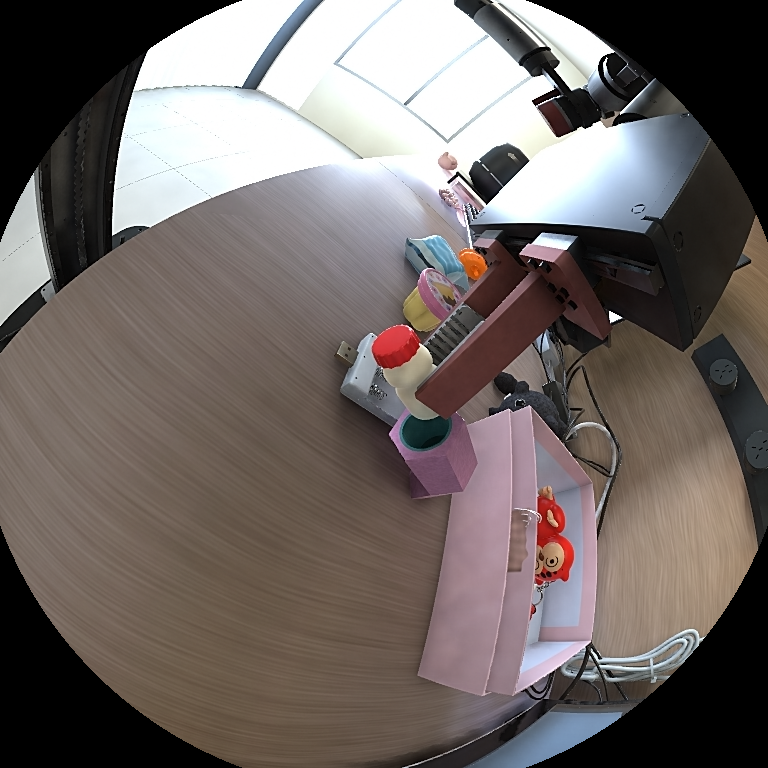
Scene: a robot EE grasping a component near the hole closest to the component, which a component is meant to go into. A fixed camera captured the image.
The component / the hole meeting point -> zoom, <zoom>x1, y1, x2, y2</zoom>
<zoom>340, 250, 560, 470</zoom>
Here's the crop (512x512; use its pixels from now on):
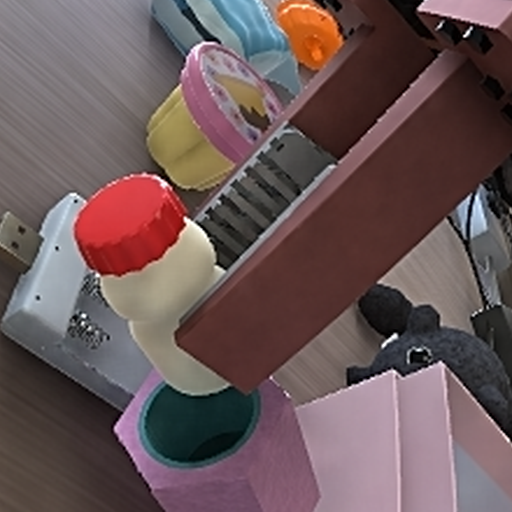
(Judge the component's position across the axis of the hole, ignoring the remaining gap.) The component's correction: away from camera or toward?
Toward the camera.
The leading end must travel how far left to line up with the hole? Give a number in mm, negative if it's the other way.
8.2
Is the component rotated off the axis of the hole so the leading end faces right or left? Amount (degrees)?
right, 5°
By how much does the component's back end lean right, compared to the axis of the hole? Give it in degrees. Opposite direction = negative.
-5
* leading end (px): (211, 355)
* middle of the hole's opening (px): (198, 413)
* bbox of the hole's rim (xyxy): [144, 368, 253, 462]
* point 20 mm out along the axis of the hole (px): (167, 356)
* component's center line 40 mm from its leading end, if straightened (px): (147, 218)
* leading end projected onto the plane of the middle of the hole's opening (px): (216, 365)
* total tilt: 5°
